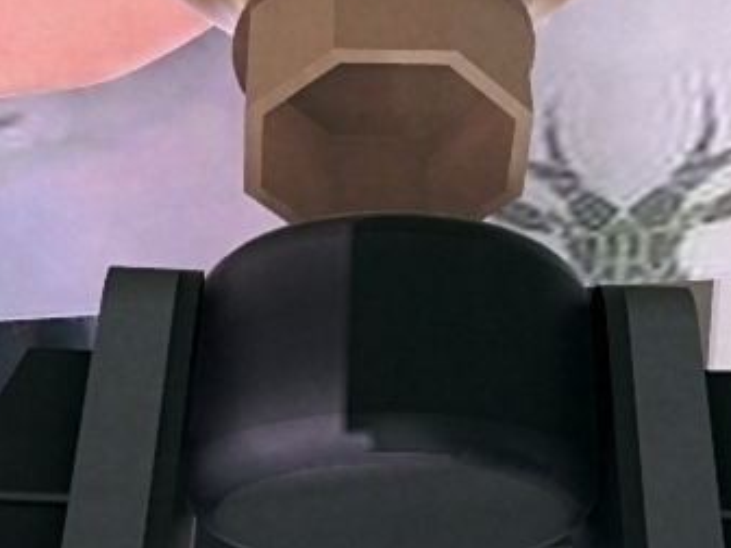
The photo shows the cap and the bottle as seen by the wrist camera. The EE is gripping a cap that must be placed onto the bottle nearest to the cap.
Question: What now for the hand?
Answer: Swing the cap's rear end 2.3 degrees right and 15.4 degrees towards the camera, pivoting on its leading end. Move the cap 2.8 mm towards the camera. Then slide it straight on.
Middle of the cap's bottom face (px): (395, 285)
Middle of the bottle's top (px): (385, 154)
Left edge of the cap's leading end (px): (202, 285)
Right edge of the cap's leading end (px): (586, 285)
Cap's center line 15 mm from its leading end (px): (391, 482)
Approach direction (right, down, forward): [-0.06, -0.61, 0.79]
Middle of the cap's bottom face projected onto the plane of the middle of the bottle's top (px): (392, 178)
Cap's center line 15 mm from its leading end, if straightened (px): (399, 456)
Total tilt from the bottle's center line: 15.6 degrees
